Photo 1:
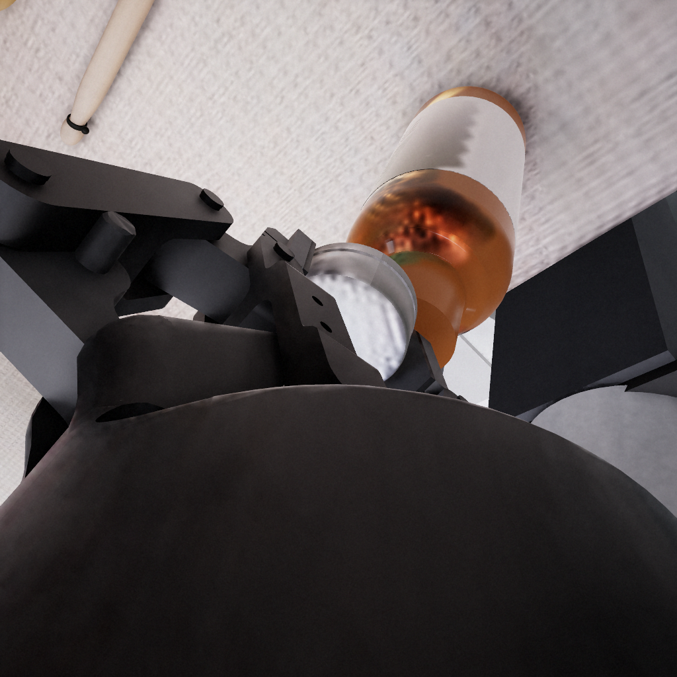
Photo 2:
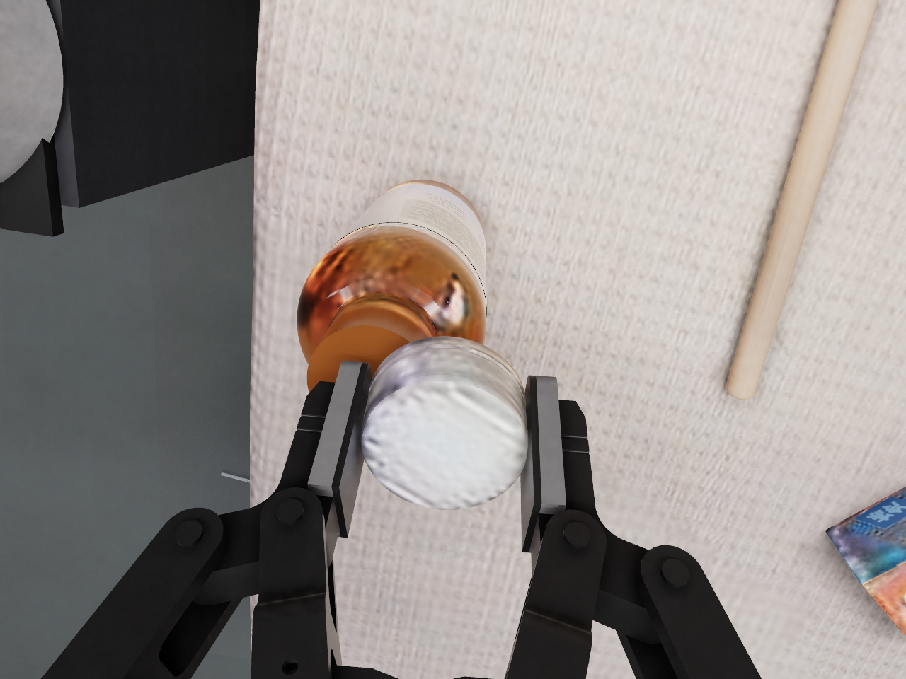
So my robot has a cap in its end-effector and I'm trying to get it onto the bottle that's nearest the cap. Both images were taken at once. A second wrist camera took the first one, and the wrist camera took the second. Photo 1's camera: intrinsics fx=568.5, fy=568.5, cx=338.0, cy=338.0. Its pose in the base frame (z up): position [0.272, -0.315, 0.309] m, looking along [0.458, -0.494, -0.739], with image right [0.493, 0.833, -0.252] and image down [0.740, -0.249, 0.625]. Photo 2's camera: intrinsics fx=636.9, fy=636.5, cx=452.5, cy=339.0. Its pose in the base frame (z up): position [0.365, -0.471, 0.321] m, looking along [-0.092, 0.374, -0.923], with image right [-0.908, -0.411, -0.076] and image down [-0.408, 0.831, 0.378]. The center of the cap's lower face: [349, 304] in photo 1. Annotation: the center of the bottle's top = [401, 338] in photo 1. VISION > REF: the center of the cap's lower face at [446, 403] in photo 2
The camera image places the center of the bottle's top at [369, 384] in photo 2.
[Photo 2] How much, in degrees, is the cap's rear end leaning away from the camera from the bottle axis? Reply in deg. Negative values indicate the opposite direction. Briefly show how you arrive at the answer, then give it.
Leading end at [446, 403]
10 mm back along its center line: [444, 427]
If it were straight, that would be at [443, 423]
The difference has a component of 4.1 px farther from the camera
At about 3.55 px/mm, that's 4.1 / 3.55 = 1.2 mm
Its rear end leans asin(1.2 / 10) = 7° that way, so its leading end points closer to the camera
Final answer: 7
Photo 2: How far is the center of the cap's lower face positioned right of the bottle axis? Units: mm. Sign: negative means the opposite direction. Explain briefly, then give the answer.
Leading end at [446, 403], bottle at [369, 384]
Gap along the axis ≈ 5.1 mm
Pushed straight on, it lands at [448, 394]
Its miss has a component of 78.8 px right
Scale that way ≈ 3.74 px/mm
Offset = 78.8 / 3.74 = 21.1 mm
Final answer: 21.1
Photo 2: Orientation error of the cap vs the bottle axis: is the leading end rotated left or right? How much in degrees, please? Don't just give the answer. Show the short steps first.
Leading end at [446, 403]
10 mm back along its center line: [444, 427]
If it were straight, that would be at [443, 423]
The difference has a component of 2.1 px right
At about 4.07 px/mm, that's 2.1 / 4.07 = 0.5 mm
Its rear end leans asin(0.5 / 10) = 3° that way, so its leading end points left
Final answer: left, 3°
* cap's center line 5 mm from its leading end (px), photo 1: [346, 312]
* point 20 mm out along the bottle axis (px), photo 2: [352, 421]
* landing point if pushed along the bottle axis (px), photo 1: [353, 294]
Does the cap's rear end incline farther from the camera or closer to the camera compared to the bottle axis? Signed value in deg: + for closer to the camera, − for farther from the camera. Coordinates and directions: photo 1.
7
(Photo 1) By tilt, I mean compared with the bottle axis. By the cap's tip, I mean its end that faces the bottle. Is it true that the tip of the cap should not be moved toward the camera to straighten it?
No
